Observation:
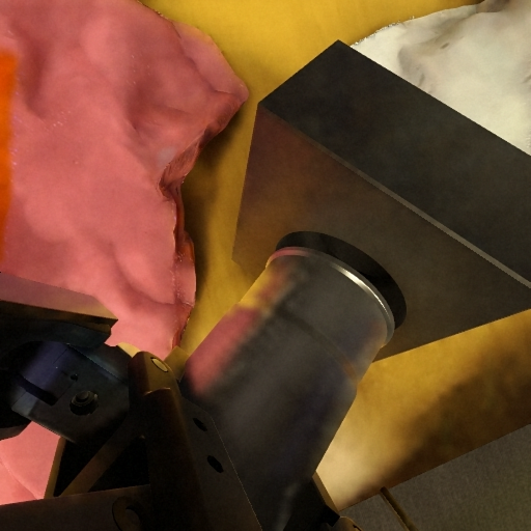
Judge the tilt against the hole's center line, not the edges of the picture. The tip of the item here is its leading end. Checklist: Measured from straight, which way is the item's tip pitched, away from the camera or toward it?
The tip is pitched 2° away from the camera.
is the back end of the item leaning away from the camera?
no
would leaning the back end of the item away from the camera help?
yes
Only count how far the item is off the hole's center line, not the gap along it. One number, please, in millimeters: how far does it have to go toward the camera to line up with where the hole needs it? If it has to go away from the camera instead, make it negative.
-2.5 mm
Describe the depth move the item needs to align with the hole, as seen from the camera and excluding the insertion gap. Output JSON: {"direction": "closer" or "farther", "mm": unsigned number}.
{"direction": "farther", "mm": 2.5}
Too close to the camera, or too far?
Too close.
